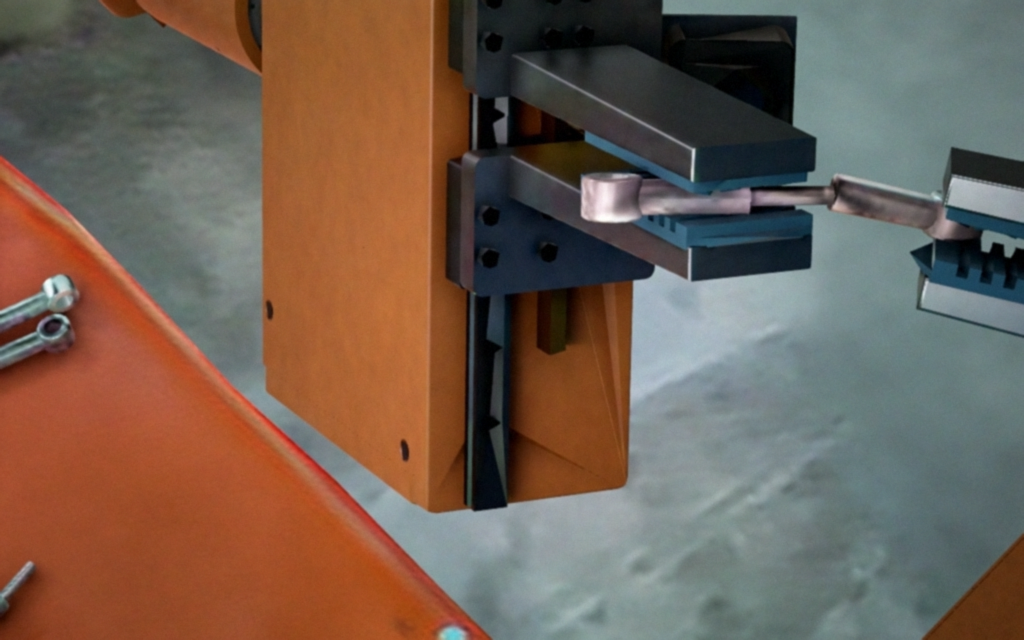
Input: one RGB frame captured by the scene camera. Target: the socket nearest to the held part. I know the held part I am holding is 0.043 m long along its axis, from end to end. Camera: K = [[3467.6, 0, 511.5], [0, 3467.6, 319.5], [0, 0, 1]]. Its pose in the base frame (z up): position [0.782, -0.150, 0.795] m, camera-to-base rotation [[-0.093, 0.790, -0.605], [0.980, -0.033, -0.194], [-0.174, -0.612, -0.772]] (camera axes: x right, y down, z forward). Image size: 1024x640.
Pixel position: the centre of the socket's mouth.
[833, 191]
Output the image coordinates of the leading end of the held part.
[834, 195]
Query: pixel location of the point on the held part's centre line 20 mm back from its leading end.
[717, 196]
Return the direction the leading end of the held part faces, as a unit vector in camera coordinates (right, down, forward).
[1.00, -0.01, 0.08]
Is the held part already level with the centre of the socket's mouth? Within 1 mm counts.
Yes
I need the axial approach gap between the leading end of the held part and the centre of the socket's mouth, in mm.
1
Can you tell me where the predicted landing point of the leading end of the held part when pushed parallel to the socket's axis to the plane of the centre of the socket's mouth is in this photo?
[838, 195]
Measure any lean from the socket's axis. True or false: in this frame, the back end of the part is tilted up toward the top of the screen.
False
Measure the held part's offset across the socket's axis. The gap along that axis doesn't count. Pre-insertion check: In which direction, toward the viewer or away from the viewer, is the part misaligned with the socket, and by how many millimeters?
Toward the viewer, 4 mm
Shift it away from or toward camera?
Away
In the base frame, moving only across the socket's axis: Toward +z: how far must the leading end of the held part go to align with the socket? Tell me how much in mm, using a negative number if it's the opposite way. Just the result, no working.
-2
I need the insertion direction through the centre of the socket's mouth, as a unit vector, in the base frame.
[-0.04, 0.92, -0.39]
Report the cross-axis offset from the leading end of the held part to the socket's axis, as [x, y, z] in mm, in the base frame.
[-2.8, -1.0, -2.2]
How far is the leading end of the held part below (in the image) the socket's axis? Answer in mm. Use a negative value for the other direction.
+1
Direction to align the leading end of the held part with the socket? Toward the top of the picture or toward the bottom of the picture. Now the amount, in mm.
1 mm up
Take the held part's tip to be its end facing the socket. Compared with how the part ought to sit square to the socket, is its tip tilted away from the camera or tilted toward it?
Toward it
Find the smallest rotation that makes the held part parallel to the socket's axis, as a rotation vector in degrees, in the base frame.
[-9, -3, -6]
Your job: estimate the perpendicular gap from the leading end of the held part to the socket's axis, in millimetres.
4
